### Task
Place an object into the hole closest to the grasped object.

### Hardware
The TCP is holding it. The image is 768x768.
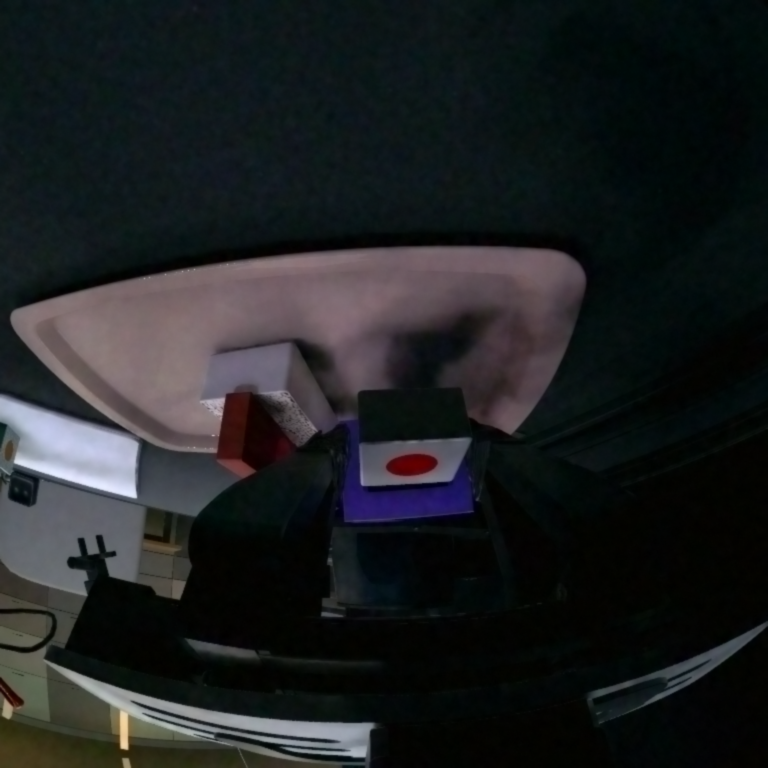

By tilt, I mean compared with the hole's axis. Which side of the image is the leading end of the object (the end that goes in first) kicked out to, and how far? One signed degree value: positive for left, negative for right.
3.9°
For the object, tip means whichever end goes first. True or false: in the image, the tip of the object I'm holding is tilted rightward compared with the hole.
False
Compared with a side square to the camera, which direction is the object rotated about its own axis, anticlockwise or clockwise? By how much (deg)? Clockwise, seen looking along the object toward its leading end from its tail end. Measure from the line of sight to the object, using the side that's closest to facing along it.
11.9 degrees anticlockwise
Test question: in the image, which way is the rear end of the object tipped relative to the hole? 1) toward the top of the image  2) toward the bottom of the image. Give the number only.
1
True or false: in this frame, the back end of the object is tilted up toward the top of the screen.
True
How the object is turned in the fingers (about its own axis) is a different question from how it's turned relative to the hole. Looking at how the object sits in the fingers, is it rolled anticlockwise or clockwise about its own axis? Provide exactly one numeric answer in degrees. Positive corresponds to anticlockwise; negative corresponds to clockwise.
2.8
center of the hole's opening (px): [406, 464]
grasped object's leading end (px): [405, 462]
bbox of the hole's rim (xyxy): [360, 435, 453, 492]
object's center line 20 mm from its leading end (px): [408, 438]
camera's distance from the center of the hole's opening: 16.6 cm
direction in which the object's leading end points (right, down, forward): [-0.01, 0.61, 0.79]
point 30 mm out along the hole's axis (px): [406, 457]
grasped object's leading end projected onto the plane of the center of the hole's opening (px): [405, 463]
